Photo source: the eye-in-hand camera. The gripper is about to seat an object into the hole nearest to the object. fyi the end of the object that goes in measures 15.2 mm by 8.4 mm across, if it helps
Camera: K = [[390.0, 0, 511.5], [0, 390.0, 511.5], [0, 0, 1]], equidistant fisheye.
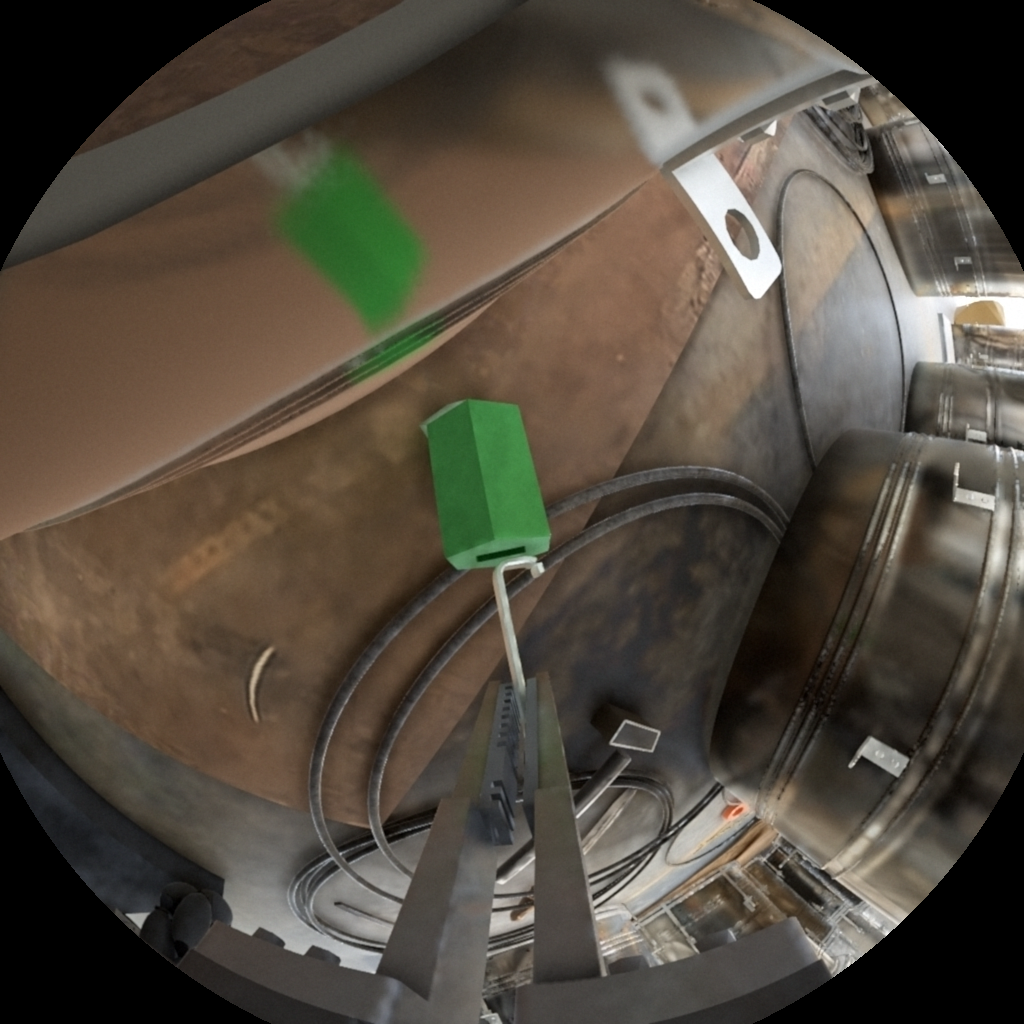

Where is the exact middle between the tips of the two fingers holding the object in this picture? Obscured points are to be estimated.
[522, 695]

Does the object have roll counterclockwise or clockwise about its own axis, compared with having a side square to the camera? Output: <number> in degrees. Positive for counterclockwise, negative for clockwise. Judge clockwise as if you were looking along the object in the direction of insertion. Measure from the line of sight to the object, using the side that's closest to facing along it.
-11

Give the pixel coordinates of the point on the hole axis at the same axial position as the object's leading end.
[501, 561]

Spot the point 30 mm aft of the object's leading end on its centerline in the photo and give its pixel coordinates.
[534, 655]

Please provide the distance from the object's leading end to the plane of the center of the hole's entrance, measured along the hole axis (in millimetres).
2.3 mm

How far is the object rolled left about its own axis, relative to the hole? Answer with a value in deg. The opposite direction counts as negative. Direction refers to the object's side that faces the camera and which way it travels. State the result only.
-12

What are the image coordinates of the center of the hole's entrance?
[500, 554]

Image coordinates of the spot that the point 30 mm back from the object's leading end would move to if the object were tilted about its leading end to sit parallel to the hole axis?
[535, 654]

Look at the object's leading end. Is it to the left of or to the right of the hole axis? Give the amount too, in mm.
Right, 4.1 mm

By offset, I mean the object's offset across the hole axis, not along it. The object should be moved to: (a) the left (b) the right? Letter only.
a

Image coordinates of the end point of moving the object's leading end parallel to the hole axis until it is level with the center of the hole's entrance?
[513, 552]

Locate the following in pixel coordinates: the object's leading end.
[514, 559]

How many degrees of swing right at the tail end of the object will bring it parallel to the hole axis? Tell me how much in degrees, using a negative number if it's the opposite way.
0

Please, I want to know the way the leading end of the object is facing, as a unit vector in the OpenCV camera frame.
[-0.19, -0.93, 0.32]

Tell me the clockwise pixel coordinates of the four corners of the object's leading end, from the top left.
[497, 559], [536, 552], [531, 559], [494, 565]
